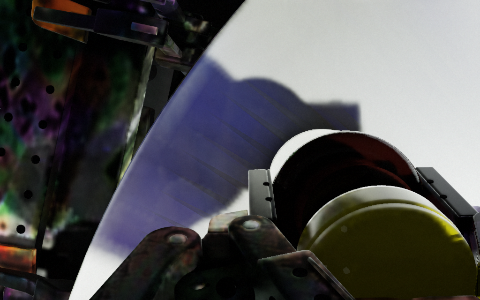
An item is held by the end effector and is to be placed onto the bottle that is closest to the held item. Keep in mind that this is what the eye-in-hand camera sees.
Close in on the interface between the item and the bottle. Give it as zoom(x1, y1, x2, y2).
zoom(240, 70, 470, 300)
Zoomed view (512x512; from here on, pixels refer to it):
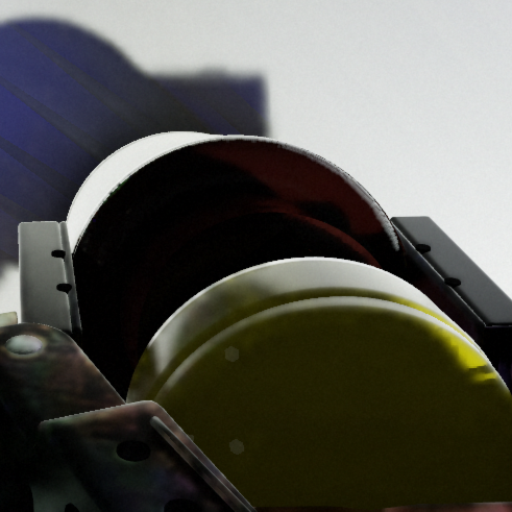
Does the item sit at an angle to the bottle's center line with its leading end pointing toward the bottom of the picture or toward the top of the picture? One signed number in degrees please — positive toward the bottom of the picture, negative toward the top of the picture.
-16
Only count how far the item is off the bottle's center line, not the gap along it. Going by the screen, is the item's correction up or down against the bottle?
The correction is up on the screen.
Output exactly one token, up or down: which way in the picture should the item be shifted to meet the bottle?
up
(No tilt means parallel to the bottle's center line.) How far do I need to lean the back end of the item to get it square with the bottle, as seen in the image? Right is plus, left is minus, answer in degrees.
-3°
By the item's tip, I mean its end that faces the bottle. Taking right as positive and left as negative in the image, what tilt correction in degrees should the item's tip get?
3°
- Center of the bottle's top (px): (270, 344)
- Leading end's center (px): (298, 417)
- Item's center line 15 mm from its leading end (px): (336, 496)
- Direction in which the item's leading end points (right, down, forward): [0.00, -0.32, 0.95]
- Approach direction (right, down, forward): [0.06, -0.05, 1.00]
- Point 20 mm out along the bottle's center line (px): (308, 384)
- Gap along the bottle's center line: 8.5 mm
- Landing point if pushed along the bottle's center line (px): (282, 398)
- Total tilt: 16°
